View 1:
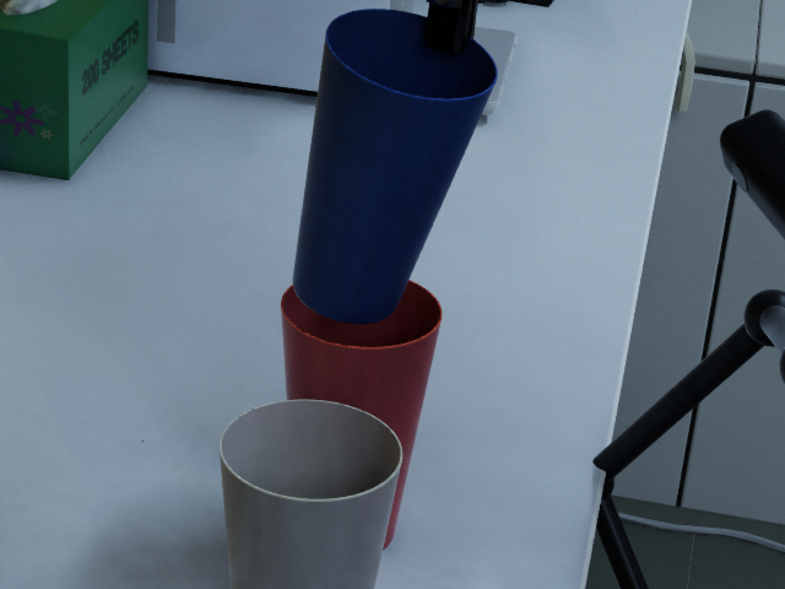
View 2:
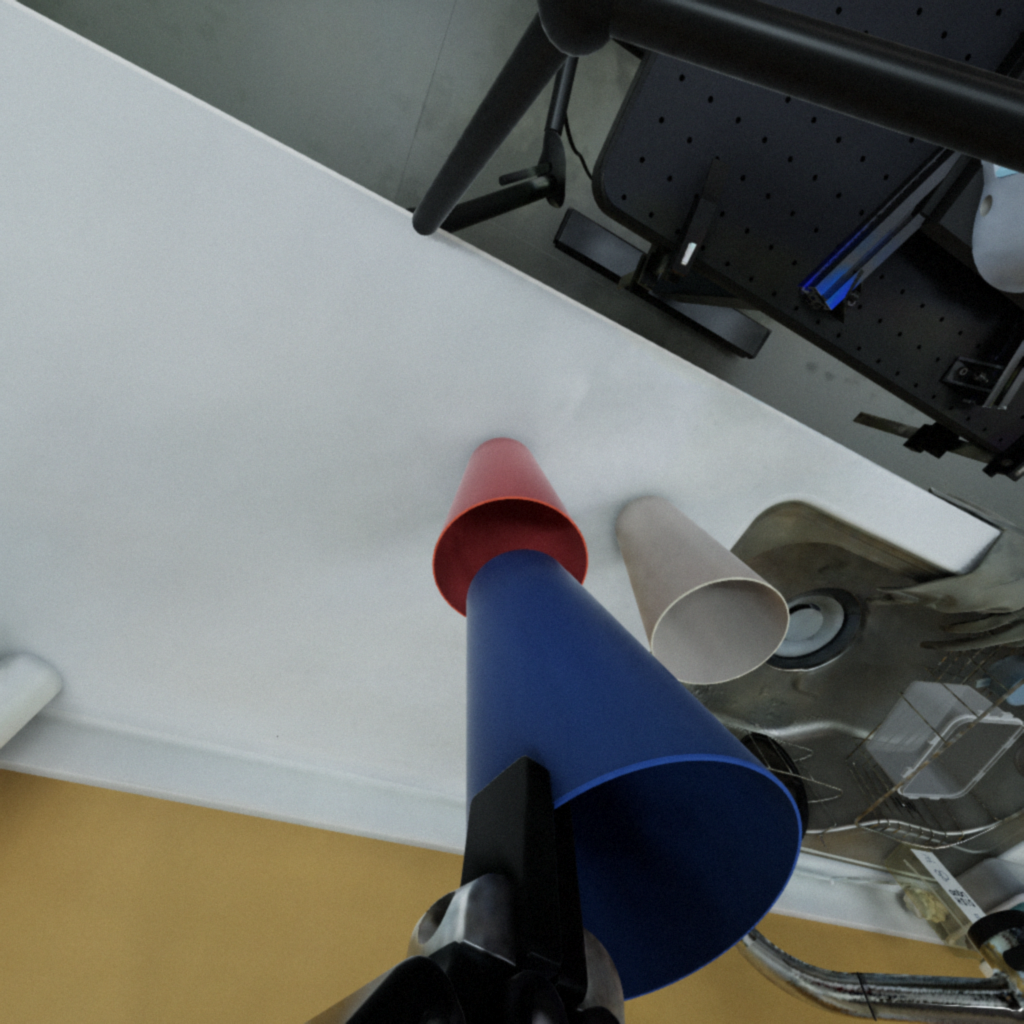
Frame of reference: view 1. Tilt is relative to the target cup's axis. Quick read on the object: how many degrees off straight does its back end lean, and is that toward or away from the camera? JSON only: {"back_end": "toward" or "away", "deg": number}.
{"back_end": "toward", "deg": 5.8}

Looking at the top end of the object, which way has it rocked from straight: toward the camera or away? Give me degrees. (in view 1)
Toward the camera, 5.8°

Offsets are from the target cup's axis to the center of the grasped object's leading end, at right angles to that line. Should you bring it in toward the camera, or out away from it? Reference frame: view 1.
Out away from it

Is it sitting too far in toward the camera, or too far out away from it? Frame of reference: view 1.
Too far in toward the camera

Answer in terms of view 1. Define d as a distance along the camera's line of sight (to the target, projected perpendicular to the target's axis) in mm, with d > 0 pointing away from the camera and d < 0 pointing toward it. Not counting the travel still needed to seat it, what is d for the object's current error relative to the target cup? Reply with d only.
-6.7

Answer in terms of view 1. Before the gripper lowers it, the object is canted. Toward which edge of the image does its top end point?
Right

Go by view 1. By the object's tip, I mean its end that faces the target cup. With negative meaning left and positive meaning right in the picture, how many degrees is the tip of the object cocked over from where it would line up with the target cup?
-9.6°

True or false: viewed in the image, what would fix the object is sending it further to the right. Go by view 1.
True
